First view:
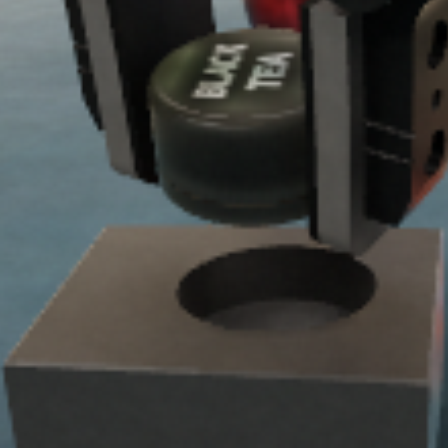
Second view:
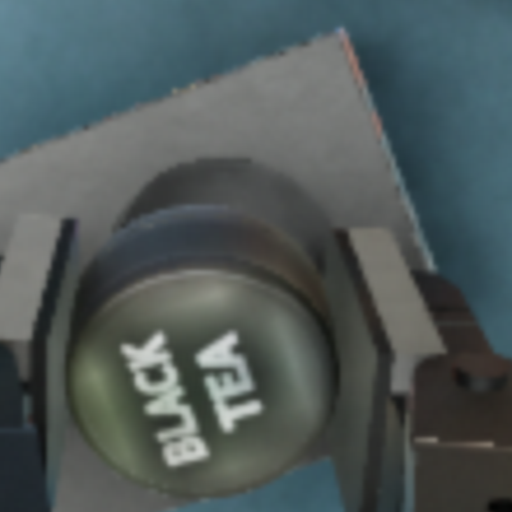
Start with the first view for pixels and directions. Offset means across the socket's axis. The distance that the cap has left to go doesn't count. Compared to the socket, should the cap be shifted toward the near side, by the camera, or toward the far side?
Toward the far side, 1 mm.

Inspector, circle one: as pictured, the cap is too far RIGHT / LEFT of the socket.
Left

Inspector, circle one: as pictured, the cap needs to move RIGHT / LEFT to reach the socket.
Right

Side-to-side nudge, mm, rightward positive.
1 mm

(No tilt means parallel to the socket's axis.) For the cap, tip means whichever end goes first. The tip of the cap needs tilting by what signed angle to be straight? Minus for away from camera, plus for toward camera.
+14°

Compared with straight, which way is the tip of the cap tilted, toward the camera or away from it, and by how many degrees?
Away from the camera, 14°

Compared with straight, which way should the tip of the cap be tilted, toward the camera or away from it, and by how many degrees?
Toward the camera, 14°
